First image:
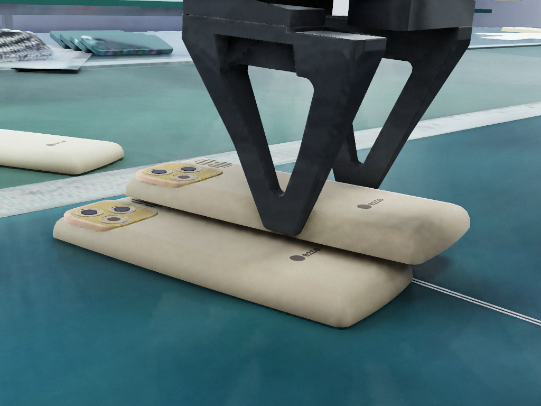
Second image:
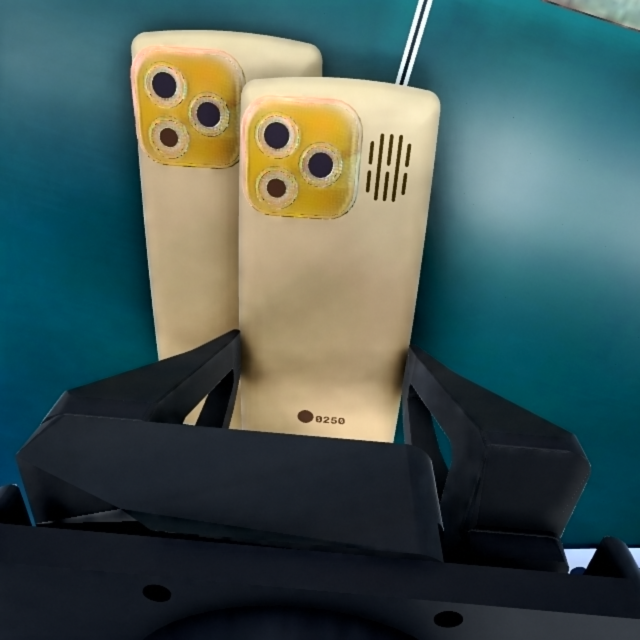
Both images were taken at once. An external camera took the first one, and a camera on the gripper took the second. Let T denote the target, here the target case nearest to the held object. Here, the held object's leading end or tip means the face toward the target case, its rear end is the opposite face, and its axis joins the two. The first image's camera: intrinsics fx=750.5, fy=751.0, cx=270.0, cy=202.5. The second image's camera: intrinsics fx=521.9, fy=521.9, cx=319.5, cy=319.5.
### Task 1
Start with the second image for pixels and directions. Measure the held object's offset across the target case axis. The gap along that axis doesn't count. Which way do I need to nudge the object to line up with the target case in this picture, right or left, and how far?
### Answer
Left, 33.6 mm
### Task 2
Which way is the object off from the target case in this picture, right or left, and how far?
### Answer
Right, 33.6 mm
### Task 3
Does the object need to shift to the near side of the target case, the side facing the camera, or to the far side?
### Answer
near
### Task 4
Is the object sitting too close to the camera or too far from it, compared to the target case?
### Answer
Too far
